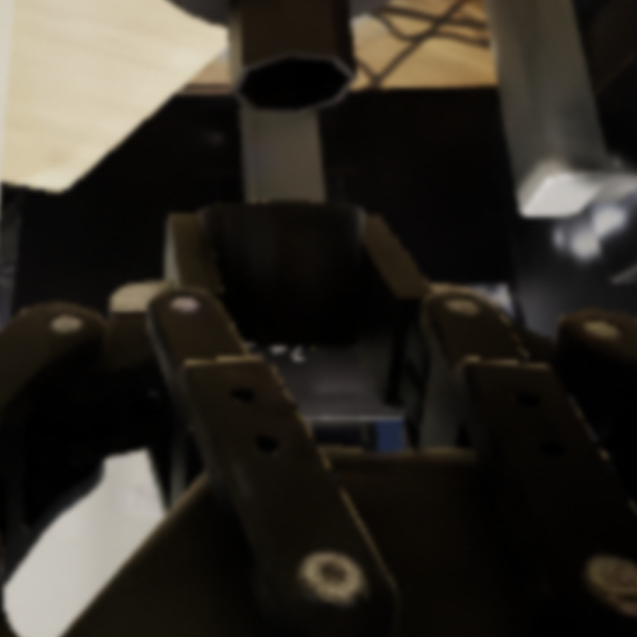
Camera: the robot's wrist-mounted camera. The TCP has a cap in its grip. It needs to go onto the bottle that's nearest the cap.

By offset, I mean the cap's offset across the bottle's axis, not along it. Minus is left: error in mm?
-5 mm

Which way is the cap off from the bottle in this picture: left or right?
left

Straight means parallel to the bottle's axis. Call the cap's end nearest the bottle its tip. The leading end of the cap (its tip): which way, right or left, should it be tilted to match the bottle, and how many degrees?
Left, 2°

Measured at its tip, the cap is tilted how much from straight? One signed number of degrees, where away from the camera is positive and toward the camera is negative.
-14°

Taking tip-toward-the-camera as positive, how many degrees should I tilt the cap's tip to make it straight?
-14 degrees

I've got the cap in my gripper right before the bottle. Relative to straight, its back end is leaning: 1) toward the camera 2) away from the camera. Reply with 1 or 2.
2
